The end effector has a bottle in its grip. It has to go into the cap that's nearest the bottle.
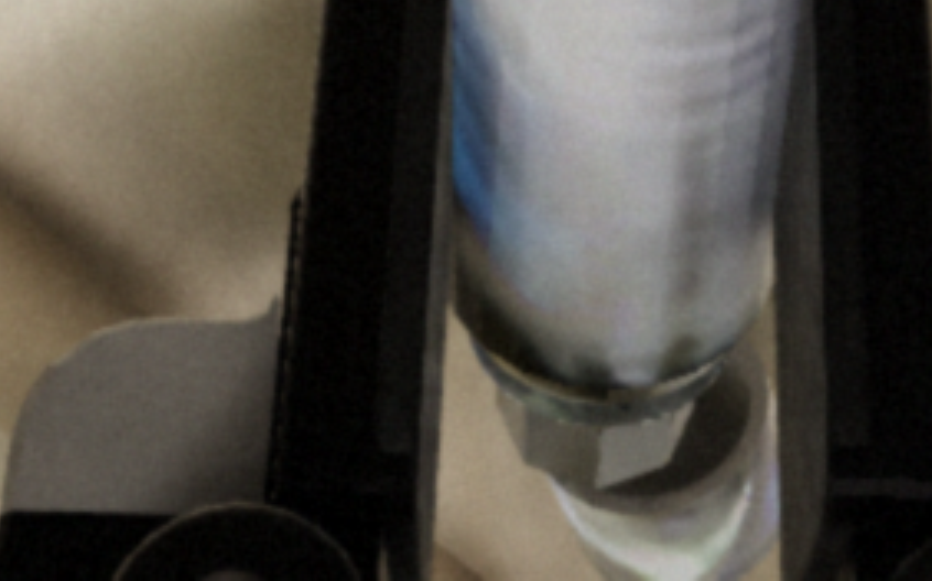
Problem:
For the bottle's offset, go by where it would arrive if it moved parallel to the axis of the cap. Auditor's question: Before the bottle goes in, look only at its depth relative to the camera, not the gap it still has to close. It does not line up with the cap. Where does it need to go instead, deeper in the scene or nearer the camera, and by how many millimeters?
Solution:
Deeper in the scene, 4.0 mm
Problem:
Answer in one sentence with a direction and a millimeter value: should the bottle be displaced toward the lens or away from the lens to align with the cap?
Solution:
It should be displaced 4.0 mm away from the lens.
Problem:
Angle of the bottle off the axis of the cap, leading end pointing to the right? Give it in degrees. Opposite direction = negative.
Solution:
-15
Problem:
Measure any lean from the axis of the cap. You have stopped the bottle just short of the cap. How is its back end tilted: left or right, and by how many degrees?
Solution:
Right, 15°
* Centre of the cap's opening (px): (649, 406)
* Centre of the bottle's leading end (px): (594, 405)
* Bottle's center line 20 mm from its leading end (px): (606, 215)
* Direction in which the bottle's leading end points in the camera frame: [-0.05, 0.74, 0.67]
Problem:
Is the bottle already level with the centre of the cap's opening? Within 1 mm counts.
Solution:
No
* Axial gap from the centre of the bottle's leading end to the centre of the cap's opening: 8.4 mm
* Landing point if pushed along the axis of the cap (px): (619, 469)
